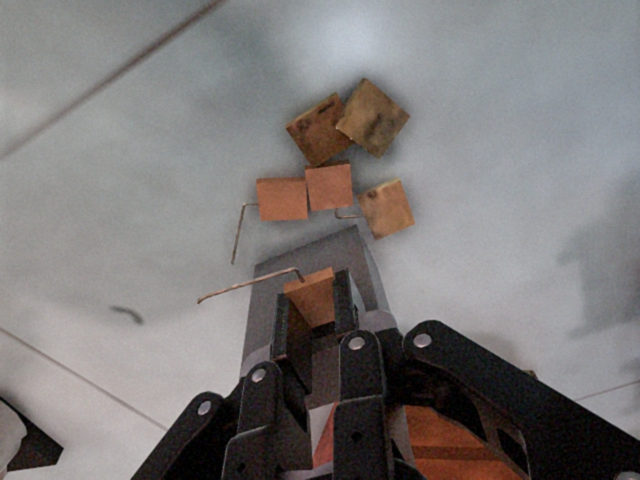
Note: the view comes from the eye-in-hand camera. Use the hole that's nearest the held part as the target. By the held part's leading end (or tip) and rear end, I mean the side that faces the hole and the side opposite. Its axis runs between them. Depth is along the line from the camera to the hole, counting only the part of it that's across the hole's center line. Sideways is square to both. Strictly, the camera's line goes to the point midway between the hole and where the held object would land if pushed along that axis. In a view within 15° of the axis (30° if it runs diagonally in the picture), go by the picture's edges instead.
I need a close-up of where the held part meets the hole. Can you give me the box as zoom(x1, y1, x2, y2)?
zoom(260, 280, 380, 400)
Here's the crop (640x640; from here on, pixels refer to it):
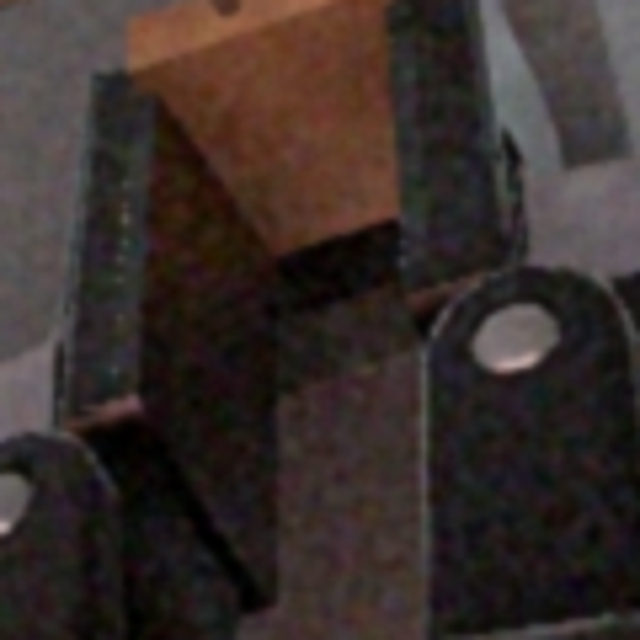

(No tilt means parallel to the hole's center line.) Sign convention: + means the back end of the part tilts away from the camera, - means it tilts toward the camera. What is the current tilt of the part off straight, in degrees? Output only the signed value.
-3

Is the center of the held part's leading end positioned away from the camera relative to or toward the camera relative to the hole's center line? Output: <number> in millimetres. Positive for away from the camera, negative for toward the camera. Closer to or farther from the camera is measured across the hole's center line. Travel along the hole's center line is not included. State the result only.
1.8

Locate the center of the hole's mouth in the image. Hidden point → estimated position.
(398, 236)

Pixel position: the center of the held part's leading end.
(377, 194)

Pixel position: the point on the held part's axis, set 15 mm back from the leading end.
(305, 81)

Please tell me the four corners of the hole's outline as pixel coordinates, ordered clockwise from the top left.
(261, 242), (529, 146), (546, 229), (265, 327)

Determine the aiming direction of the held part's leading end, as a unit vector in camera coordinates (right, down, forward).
[0.38, 0.71, 0.59]

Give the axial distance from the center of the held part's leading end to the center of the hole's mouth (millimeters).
3.4

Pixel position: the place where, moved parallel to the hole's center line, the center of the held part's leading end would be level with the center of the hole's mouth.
(394, 220)

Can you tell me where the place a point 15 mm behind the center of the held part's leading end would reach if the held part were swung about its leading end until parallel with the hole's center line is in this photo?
(300, 75)
